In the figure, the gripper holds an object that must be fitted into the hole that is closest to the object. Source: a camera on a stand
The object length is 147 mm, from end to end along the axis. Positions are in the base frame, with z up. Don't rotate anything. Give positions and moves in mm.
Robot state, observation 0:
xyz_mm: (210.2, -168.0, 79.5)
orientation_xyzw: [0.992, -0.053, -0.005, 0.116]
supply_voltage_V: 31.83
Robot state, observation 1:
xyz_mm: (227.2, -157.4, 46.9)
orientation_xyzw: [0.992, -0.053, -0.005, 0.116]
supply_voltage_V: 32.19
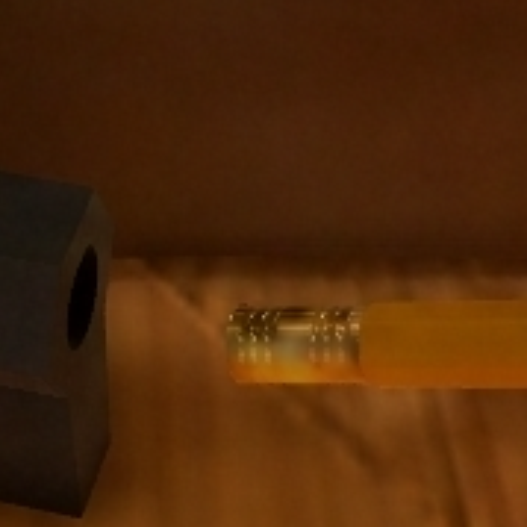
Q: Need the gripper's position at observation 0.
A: (210.2, -168.0, 79.5)
